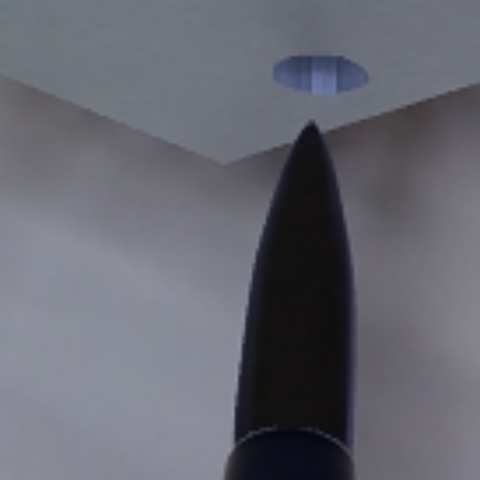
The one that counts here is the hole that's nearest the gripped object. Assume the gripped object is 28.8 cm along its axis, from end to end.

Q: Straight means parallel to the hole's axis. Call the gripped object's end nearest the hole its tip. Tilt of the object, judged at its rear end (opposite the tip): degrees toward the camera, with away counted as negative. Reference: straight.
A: 23°

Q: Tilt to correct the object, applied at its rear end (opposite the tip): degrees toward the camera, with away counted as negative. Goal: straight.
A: -23°

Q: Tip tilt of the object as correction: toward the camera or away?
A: As correction, the tip should be tilted 23° toward the camera.
